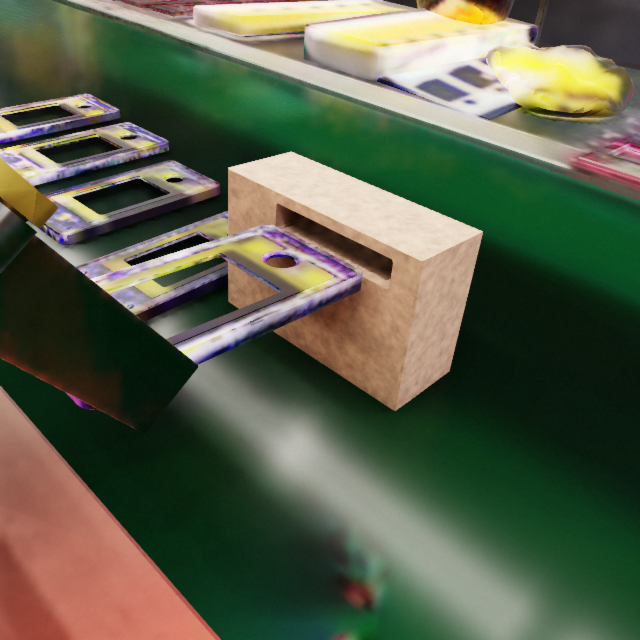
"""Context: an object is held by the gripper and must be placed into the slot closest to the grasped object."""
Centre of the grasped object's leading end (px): (315, 253)
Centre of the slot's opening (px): (329, 244)
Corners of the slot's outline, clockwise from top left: (276, 202), (393, 260), (388, 290), (275, 230)
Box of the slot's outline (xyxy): [275, 202, 393, 290]
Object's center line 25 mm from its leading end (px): (264, 272)
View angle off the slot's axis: 48 degrees
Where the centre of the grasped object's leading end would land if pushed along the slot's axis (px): (318, 252)
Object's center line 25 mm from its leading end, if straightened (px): (265, 273)
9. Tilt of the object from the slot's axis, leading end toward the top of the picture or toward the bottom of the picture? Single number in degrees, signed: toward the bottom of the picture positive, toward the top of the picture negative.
1
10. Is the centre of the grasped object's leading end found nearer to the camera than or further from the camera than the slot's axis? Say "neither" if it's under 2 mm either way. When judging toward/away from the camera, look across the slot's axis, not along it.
Further
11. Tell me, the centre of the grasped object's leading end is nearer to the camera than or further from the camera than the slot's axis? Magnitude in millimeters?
7 mm further
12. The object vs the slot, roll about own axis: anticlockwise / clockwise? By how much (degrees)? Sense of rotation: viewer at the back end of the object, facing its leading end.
1 degree anticlockwise
